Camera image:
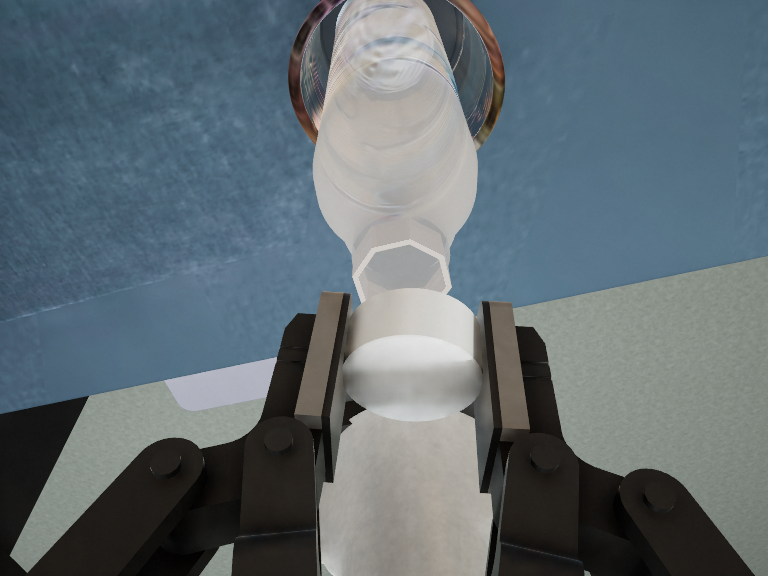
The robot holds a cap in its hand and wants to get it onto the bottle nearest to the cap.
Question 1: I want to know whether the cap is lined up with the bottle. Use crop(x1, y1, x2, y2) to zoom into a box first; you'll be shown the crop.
crop(320, 220, 540, 440)
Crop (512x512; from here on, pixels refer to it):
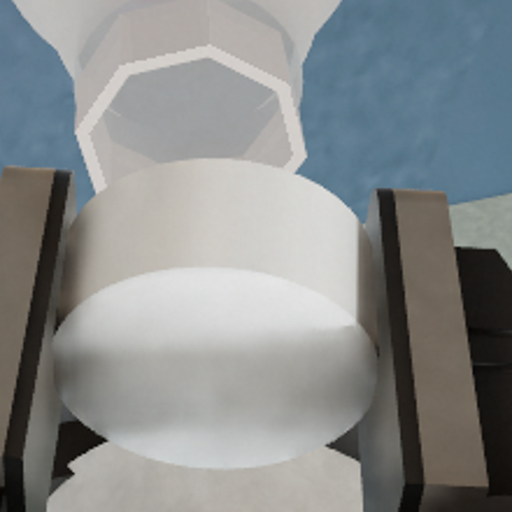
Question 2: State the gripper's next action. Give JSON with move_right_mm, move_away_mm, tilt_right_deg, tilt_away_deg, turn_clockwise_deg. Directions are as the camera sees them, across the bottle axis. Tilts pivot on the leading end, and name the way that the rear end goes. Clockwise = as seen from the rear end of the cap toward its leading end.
{"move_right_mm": -1.8, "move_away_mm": -1.9, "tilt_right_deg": 5, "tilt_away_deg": -10, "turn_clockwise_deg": 0}
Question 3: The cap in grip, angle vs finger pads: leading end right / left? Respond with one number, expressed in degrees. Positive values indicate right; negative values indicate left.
0
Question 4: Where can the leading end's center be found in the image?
[218, 267]
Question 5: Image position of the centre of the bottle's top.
[191, 144]
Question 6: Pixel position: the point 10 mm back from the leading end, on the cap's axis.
[214, 348]
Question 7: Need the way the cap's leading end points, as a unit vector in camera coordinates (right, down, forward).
[0.07, -0.71, 0.70]
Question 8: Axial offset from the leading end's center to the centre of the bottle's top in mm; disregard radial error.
19 mm
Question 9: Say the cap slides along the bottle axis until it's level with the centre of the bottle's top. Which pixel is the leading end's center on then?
[209, 157]
